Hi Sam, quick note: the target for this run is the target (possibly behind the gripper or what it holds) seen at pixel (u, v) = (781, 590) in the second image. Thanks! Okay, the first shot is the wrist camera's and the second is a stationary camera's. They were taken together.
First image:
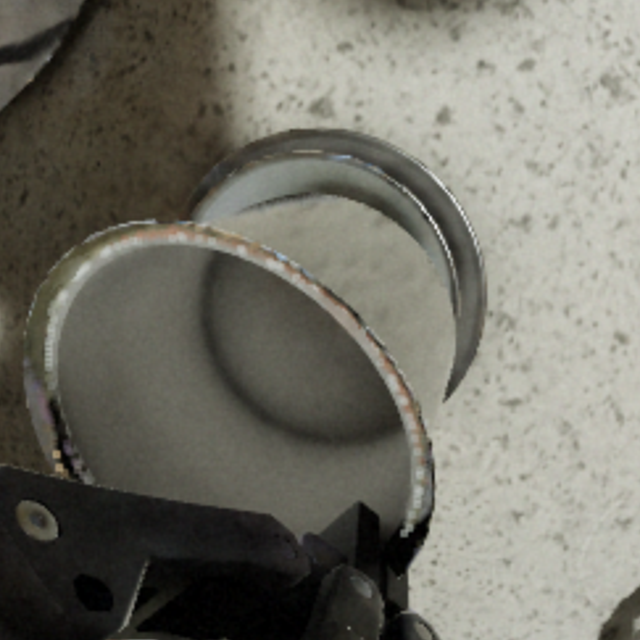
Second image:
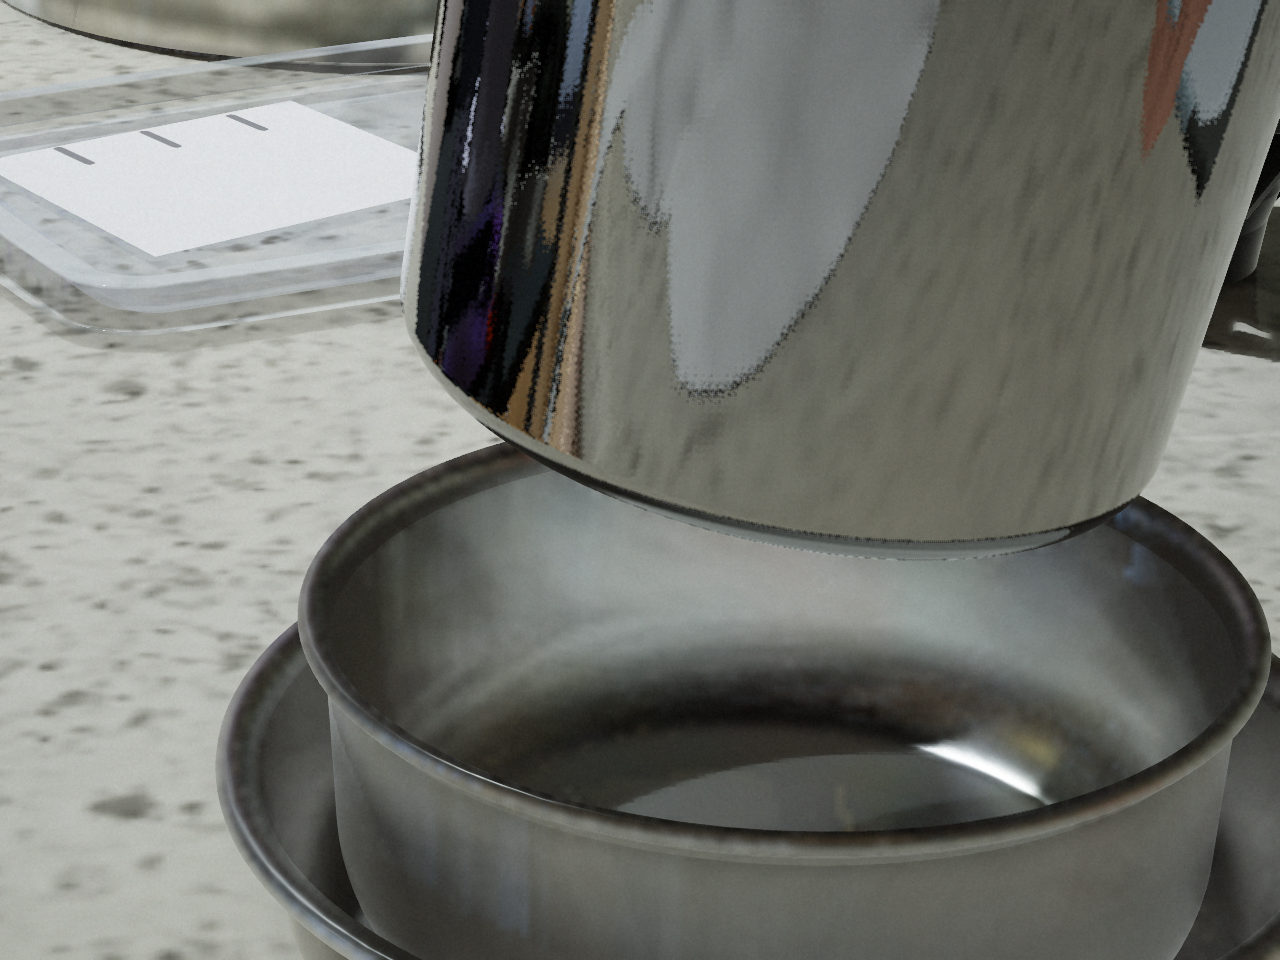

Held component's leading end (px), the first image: [320, 326]
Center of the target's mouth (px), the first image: [306, 303]
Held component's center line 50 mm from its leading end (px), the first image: [255, 393]
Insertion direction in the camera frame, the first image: [0.22, 0.00, 0.98]
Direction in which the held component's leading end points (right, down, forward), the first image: [0.33, -0.14, 0.93]
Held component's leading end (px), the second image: [778, 372]
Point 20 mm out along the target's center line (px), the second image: [788, 431]
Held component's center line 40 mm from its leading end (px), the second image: [854, 48]
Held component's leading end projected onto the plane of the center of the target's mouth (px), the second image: [770, 551]
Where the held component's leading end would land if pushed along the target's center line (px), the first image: [334, 311]
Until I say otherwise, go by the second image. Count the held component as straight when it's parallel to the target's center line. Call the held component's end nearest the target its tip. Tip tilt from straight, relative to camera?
4° away from the camera.
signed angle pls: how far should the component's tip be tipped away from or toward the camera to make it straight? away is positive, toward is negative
-4°
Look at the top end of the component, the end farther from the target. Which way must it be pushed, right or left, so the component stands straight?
Left
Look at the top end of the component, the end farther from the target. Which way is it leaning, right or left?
Right
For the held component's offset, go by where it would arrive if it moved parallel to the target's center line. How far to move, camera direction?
11 mm toward the camera.
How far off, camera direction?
11 mm too far from the camera.
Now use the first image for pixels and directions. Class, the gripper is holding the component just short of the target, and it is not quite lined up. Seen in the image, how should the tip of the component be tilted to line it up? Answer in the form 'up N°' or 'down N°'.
down 8°
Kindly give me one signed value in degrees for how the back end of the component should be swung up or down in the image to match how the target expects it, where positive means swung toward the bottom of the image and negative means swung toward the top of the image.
-8°
